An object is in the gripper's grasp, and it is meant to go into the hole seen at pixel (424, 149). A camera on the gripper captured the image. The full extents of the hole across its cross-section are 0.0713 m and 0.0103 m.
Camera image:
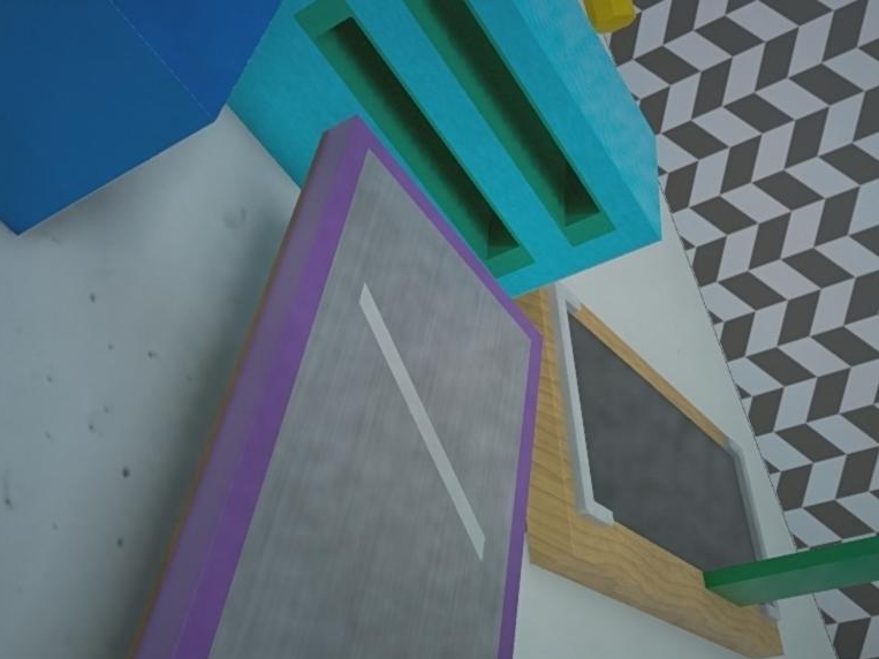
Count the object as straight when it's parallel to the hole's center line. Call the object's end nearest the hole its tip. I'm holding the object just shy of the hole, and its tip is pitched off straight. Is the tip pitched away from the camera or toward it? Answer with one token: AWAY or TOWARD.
TOWARD
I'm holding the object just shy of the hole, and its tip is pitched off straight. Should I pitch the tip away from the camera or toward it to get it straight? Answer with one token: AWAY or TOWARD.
AWAY
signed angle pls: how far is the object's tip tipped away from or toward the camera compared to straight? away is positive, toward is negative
-3.3°
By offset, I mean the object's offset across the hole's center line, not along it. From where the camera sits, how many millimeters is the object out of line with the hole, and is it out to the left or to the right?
8.2 mm, to the right
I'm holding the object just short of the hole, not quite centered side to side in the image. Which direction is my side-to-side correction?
Leftward.
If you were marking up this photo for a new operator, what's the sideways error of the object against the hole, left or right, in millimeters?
Right, 8.2 mm
